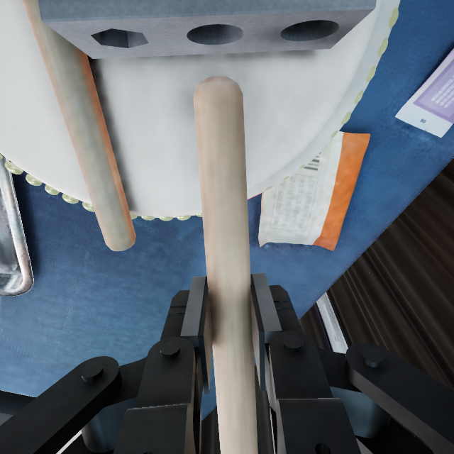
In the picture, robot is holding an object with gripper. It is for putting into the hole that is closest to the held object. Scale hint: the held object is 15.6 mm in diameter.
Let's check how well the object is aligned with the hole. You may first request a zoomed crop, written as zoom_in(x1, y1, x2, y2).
zoom_in(70, 0, 340, 270)
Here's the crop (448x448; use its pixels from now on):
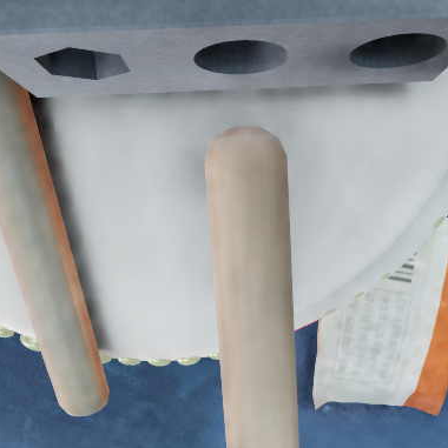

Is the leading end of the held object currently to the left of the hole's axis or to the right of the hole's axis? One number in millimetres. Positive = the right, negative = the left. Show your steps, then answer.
Leading end at [244, 131], hole at [241, 58]
Gap along the axis ≈ 12.8 mm
Pushed straight in, it lands at [240, 55]
Its miss has a component of 0.9 px to the left
Scale that way ≈ 5.46 px/mm
Offset = 0.9 / 5.46 = 0.2 mm
=> -0.2

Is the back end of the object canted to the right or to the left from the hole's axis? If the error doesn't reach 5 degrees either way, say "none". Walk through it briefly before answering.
Leading end at [244, 131]
50 mm back along its center line: [259, 387]
If it were straight, that would be at [256, 388]
The difference has a component of 2.5 px to the right
At about 4.76 px/mm, that's 2.5 / 4.76 = 0.5 mm
Its back end leans asin(0.5 / 50) = 1° that way, so its leading end points to the left
=> none

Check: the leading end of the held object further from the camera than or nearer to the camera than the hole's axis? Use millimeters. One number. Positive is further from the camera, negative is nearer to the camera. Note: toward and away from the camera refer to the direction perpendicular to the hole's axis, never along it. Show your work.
Leading end at [244, 131], hole at [241, 58]
Gap along the axis ≈ 12.8 mm
Pushed straight in, it lands at [240, 55]
Its miss has a component of 3.4 px nearer to the camera
Scale that way ≈ 1.96 px/mm
Offset = 3.4 / 1.96 = 1.7 mm
=> -1.7

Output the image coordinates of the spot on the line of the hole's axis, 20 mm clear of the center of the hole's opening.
[247, 173]

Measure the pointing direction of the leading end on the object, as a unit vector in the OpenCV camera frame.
[-0.06, -0.97, -0.24]
